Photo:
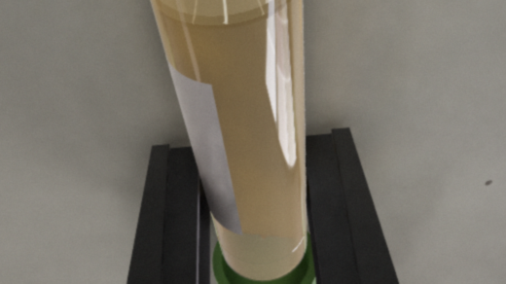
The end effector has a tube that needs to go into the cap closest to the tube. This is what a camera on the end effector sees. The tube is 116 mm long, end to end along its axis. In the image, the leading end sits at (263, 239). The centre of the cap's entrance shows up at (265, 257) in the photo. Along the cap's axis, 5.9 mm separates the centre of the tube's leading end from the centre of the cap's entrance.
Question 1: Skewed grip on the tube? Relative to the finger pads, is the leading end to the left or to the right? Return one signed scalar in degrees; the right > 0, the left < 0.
0
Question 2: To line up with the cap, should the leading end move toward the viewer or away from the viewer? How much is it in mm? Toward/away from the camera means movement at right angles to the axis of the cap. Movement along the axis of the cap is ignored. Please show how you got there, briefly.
Leading end at (263, 239), cap at (265, 257)
Gap along the axis ≈ 5.9 mm
Pushed straight in, it lands at (264, 249)
Its miss has a component of 7.8 px away from the viewer
Scale that way ≈ 2.78 px/mm
Offset = 7.8 / 2.78 = 2.8 mm
Answer: Toward, 2.8 mm
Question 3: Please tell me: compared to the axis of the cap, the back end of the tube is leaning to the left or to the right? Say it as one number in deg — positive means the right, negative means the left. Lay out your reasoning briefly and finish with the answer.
Leading end at (263, 239)
50 mm back along its center line: (249, 145)
If it were straight, that would be at (252, 133)
The difference has a component of 4.5 px to the left
At about 4.03 px/mm, that's 4.5 / 4.03 = 1.1 mm
Its back end leans asin(1.1 / 50) = 1° that way, so its leading end points to the right
Answer: -1
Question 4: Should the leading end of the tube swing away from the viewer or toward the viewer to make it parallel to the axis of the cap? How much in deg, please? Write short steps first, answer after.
If it were straight, the tube would be seen about 31° from end-on
It's seen about 27° from end-on
Its back end leans 31 - 27 = 4° toward the viewer, so its leading end points away from the viewer
Answer: Toward, 4°
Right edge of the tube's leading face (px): (306, 235)
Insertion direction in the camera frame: [0.09, 0.71, 0.70]
